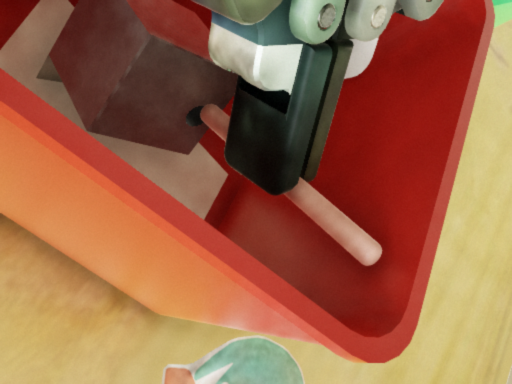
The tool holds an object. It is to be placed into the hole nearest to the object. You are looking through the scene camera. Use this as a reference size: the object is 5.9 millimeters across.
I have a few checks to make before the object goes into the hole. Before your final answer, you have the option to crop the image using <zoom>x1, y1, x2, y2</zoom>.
<zoom>150, 80, 250, 180</zoom>
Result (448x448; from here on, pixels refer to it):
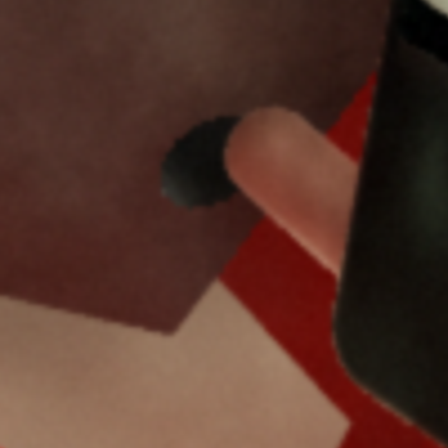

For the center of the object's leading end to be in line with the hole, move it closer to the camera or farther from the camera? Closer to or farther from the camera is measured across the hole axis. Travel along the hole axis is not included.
Farther

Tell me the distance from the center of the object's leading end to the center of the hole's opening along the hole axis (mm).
2.2 mm

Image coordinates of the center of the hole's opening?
[213, 162]

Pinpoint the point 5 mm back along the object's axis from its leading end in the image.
[297, 176]

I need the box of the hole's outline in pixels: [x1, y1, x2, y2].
[158, 116, 267, 208]

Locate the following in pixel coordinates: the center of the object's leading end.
[250, 136]

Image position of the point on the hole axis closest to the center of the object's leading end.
[228, 184]

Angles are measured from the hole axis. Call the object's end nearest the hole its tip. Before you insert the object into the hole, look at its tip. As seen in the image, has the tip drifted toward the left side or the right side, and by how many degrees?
The left side, 11 degrees

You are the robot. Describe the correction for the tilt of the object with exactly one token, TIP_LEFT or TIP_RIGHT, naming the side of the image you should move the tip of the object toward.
TIP_RIGHT

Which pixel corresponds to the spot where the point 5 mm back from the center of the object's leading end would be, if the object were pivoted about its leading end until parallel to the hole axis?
[285, 185]

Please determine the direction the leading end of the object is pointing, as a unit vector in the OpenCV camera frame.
[-0.63, -0.59, 0.51]

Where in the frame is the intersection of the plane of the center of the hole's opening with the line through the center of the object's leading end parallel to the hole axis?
[235, 114]

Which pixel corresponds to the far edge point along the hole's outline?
[236, 194]
